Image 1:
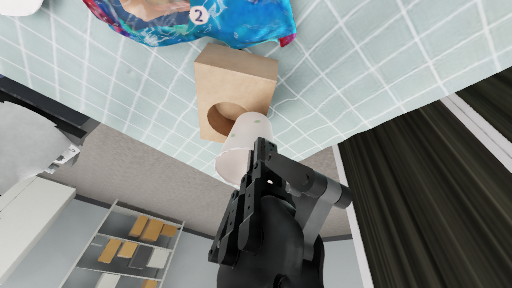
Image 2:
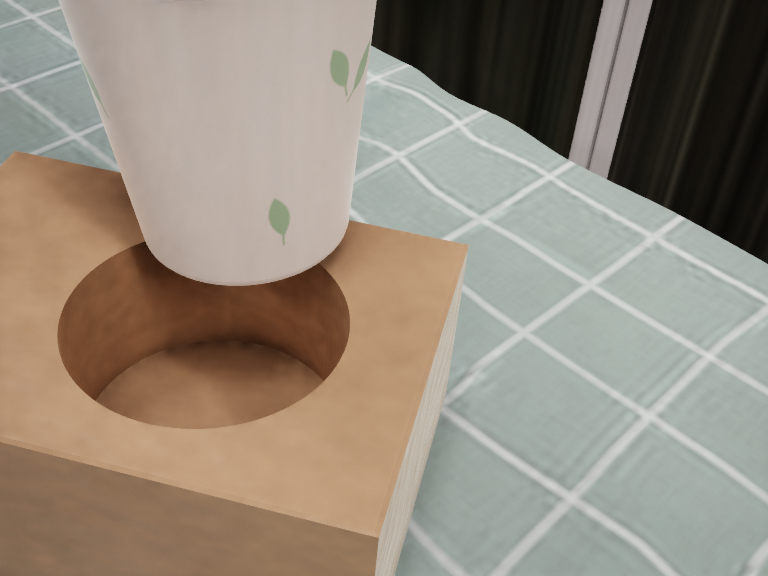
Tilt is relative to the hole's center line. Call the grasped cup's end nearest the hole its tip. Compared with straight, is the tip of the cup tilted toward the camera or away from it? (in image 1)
The tip is tilted 4° away from the camera.
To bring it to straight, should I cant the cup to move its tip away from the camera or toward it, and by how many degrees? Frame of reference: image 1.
Tip toward the camera, 4°
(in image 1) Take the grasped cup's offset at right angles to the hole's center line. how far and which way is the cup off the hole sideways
33 mm right
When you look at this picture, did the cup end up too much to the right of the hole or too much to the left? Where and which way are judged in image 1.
right
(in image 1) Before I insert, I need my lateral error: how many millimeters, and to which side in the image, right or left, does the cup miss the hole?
33 mm, right
